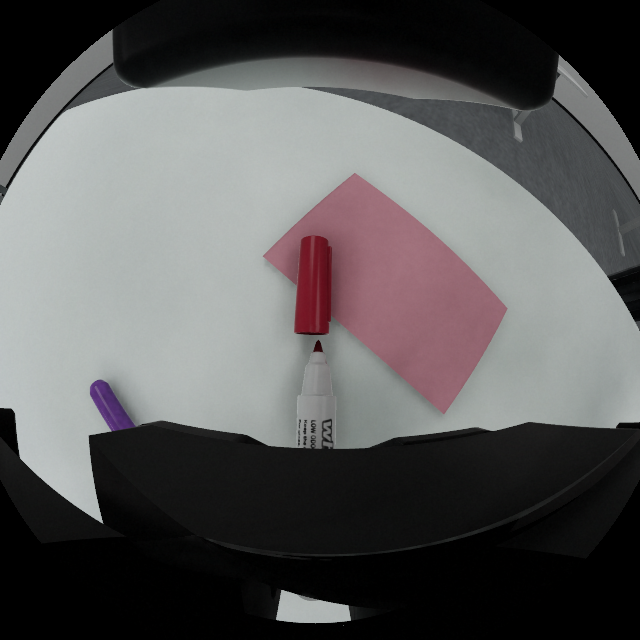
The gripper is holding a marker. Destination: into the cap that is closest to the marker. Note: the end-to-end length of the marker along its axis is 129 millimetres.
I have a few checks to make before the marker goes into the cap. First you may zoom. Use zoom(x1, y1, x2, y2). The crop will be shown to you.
zoom(260, 300, 360, 400)
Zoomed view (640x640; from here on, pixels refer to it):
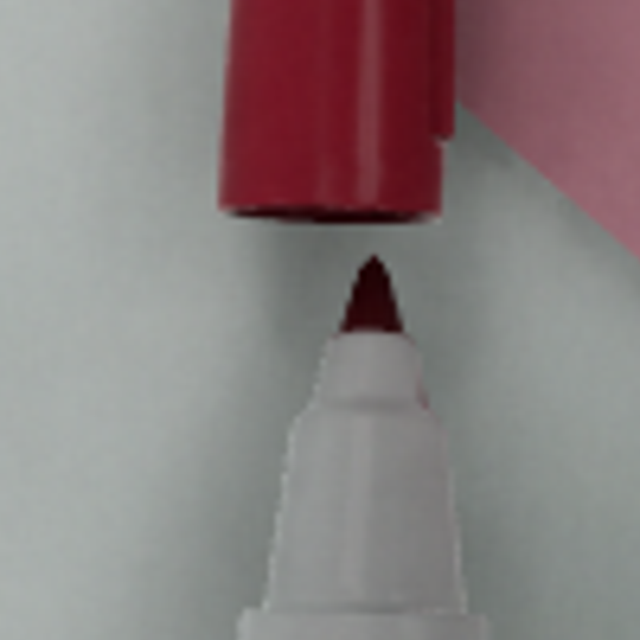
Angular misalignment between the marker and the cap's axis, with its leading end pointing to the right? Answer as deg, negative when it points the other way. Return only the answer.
0
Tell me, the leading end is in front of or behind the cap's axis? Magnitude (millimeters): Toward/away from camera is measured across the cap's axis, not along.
Can't tell exactly from this view: somewhere between 5 mm in front and 18 mm behind. A closer look or another angle would help.
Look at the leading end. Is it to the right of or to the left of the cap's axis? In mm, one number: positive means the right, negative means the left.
+3
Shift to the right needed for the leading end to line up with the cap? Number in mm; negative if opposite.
-3
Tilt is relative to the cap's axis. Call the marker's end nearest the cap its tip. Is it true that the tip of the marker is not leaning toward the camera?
Yes
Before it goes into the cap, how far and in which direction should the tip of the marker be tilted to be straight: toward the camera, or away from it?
13° toward the camera
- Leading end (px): (373, 254)
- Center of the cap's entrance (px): (329, 215)
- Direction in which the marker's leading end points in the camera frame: [0.02, -0.93, 0.36]
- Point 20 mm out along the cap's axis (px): (321, 507)
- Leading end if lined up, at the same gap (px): (328, 252)
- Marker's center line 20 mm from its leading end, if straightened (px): (366, 540)
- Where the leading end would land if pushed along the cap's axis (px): (374, 219)
